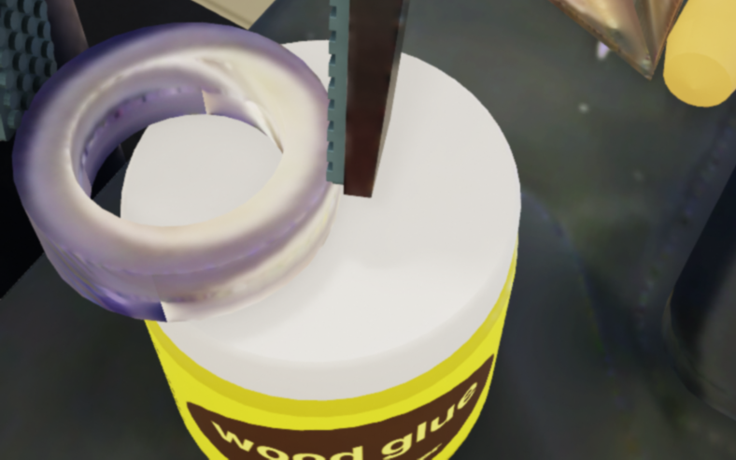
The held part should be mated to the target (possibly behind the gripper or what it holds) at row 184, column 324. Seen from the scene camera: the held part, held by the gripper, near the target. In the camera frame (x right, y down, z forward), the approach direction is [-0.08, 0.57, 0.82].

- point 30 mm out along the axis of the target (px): [318, 85]
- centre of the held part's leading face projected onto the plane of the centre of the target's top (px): [193, 198]
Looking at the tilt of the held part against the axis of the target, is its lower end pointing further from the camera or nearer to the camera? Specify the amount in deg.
0°
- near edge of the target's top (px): [359, 363]
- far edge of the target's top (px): [295, 38]
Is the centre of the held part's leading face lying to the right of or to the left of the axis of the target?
left
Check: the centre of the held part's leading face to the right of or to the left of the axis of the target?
left
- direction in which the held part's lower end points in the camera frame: [-0.09, 0.58, 0.81]
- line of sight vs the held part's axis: 35°
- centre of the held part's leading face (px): [192, 192]
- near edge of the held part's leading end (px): [207, 322]
